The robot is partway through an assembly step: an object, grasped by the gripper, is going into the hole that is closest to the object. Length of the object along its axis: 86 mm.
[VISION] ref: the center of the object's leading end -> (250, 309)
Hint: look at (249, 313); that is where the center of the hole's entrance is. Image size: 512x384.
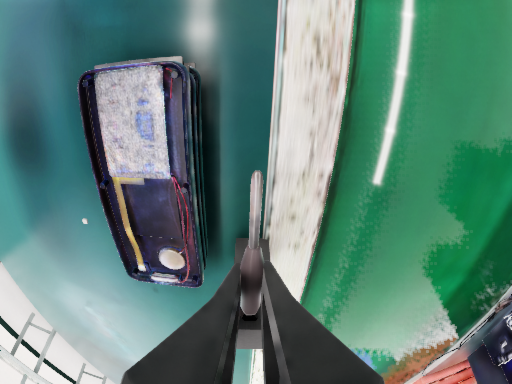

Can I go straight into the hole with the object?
Not yet. Swing the object's tail end 6 degrees away from the camera, pivoting on its leading end. Then guide it straight in.
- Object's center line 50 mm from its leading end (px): (253, 250)
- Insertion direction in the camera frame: [-0.05, 0.85, 0.52]
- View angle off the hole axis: 31 degrees
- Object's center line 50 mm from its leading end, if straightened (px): (254, 241)
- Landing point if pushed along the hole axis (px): (249, 312)
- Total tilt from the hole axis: 6 degrees
